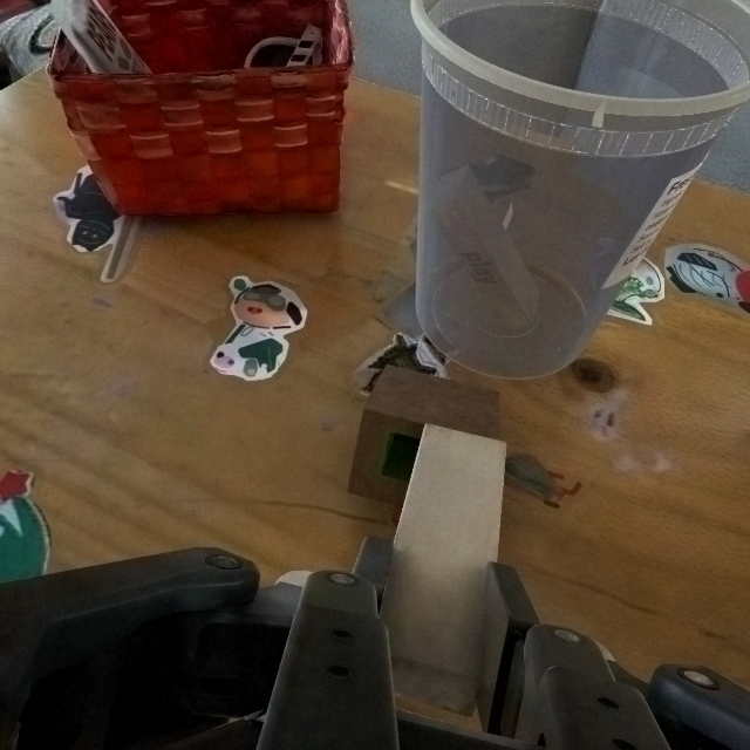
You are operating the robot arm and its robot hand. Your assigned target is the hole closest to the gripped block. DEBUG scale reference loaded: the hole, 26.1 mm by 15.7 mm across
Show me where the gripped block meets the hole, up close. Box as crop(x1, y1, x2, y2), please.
crop(280, 350, 680, 750)
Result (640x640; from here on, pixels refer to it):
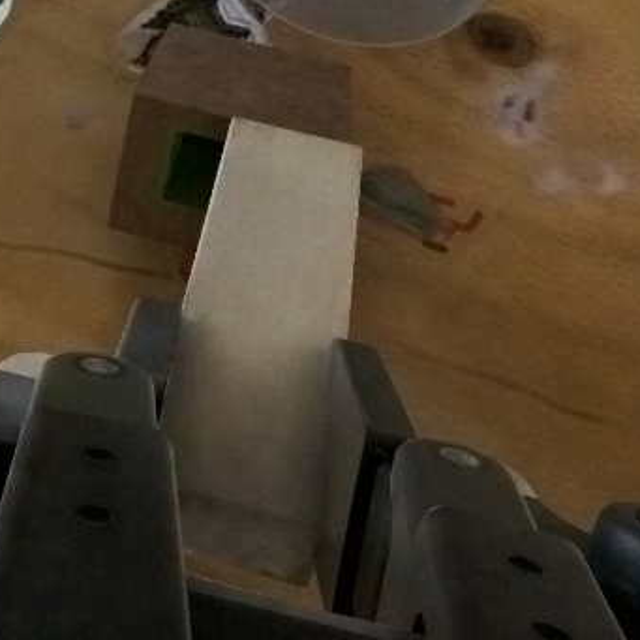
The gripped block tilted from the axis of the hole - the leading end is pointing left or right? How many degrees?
1° right
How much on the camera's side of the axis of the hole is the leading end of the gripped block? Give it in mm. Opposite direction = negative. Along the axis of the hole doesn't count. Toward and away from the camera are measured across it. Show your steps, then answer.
Leading end at x=290, y=158, hole at x=232, y=181
Gap along the axis ≈ 4.6 mm
Pushed straight in, it lands at x=291, y=148
Its miss has a component of 44.2 px closer to the camera
Scale that way ≈ 4.64 px/mm
Offset = 44.2 / 4.64 = 9.5 mm
Answer: 9.5
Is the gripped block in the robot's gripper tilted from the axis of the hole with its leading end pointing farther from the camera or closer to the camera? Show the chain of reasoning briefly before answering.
If it were straight, the gripped block would be seen about 26° from end-on
It's seen about 39° from end-on
Its back end leans 39 - 26 = 13° farther from the camera, so its leading end points closer to the camera
Answer: Closer
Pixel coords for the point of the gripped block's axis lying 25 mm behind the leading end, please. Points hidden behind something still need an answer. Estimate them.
x=273, y=252
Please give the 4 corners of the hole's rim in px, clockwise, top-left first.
x=176, y=129, x=308, y=163, x=288, y=232, x=160, y=199
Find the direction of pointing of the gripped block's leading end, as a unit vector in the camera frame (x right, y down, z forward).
[0.22, -0.53, 0.82]
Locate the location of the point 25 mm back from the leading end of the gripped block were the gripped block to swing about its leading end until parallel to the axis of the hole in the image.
x=281, y=225
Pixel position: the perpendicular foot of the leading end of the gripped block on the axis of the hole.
x=230, y=192
